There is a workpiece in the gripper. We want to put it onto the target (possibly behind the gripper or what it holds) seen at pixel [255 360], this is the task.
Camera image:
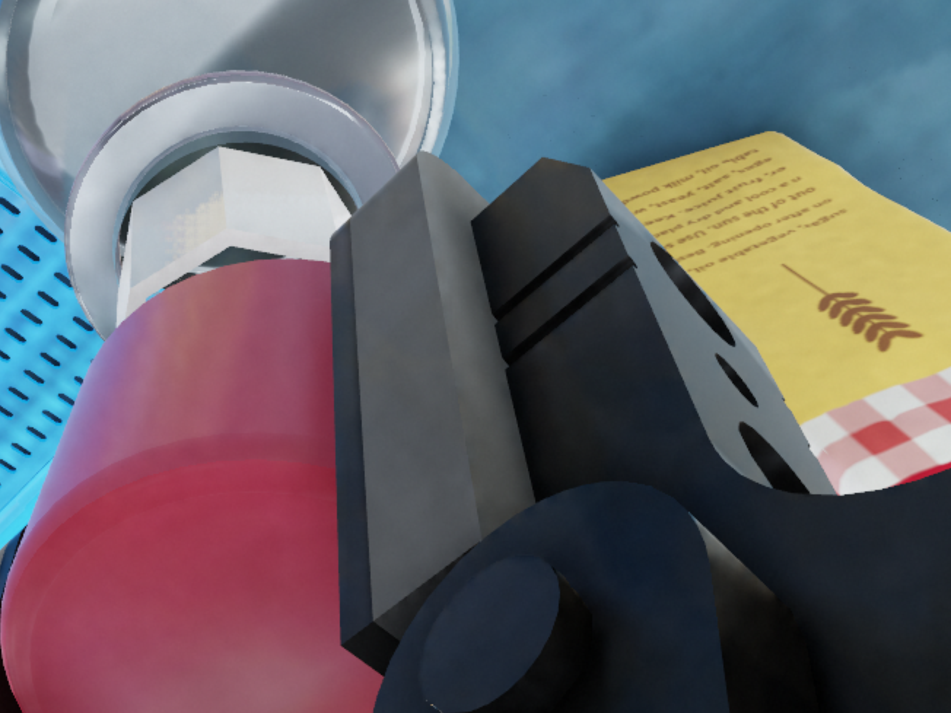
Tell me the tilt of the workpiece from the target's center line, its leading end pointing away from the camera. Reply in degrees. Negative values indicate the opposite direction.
1

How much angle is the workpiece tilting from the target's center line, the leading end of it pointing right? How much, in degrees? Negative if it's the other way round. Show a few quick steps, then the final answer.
Leading end at (295, 465)
20 mm back along its center line: (271, 676)
If it were straight, that would be at (327, 678)
The difference has a component of 55.8 px left
At about 18.67 px/mm, that's 55.8 / 18.67 = 3.0 mm
Its tail end leans asin(3.0 / 20) = 9° that way, so its leading end points right
Answer: 9

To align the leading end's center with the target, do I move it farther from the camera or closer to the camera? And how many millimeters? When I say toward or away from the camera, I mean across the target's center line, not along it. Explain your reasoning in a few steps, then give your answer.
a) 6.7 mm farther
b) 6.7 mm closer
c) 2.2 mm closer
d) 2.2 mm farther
Leading end at (295, 465), target at (255, 360)
Gap along the axis ≈ 25.6 mm
Pushed straight on, it lands at (269, 287)
Its miss has a component of 71.4 px closer to the camera
Scale that way ≈ 10.7 px/mm
Offset = 71.4 / 10.7 = 6.7 mm
Answer: a

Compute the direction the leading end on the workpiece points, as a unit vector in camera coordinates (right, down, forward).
[0.05, -0.61, 0.79]

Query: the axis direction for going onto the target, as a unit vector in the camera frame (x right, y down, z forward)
[-0.10, -0.61, 0.78]
